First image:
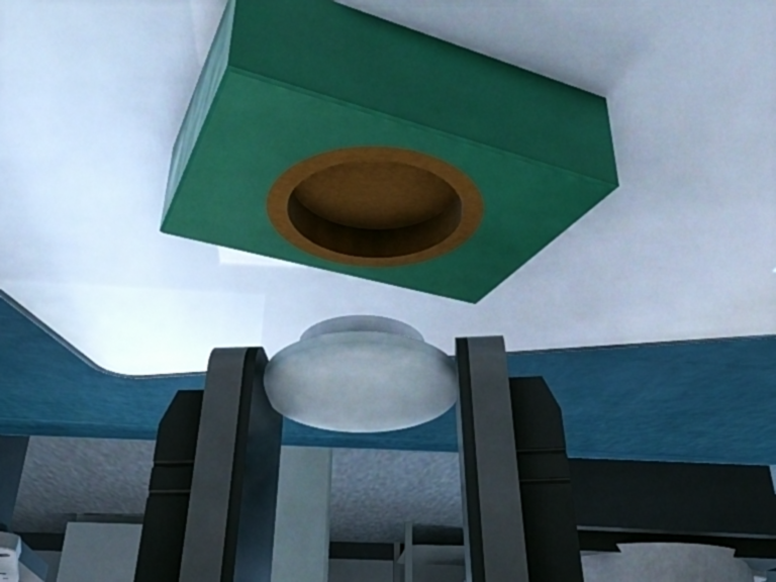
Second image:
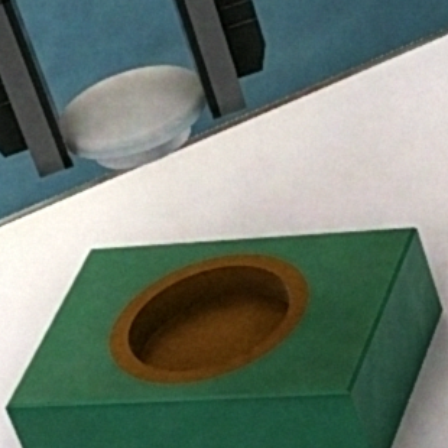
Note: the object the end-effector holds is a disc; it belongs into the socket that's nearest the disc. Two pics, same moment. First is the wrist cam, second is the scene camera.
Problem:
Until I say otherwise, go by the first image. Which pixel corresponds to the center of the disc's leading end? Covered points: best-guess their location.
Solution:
(362, 345)
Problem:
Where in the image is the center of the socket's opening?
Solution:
(375, 213)
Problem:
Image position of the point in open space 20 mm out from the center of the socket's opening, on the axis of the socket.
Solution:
(373, 309)
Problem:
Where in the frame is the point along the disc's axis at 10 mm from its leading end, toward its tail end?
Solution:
(361, 406)
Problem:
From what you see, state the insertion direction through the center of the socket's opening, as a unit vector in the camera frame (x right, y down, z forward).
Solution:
[0.01, -0.88, 0.47]
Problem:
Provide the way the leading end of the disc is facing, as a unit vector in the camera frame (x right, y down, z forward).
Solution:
[-0.01, -0.86, 0.52]
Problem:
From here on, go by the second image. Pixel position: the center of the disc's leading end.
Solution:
(142, 141)
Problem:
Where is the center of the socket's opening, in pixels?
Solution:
(208, 317)
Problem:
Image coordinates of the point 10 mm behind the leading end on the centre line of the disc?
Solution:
(127, 96)
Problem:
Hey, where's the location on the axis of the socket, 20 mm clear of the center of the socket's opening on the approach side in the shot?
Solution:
(177, 234)
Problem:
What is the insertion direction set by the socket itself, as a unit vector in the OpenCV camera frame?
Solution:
[0.30, 0.80, 0.53]
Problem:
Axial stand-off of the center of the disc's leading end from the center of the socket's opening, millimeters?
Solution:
33.4 mm
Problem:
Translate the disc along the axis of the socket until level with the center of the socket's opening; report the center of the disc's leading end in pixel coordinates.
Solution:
(194, 280)
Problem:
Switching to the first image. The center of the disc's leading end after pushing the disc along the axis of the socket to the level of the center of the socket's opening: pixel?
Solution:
(366, 167)
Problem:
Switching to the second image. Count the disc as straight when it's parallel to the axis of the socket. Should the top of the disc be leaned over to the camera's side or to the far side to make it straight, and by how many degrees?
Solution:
To the camera's side, 3 degrees.
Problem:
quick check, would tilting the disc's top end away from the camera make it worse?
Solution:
yes
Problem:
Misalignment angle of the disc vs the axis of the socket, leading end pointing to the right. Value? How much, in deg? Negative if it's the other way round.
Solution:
-1
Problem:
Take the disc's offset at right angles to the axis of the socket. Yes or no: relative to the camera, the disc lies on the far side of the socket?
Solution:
Yes
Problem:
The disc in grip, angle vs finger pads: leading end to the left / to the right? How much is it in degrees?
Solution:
0°
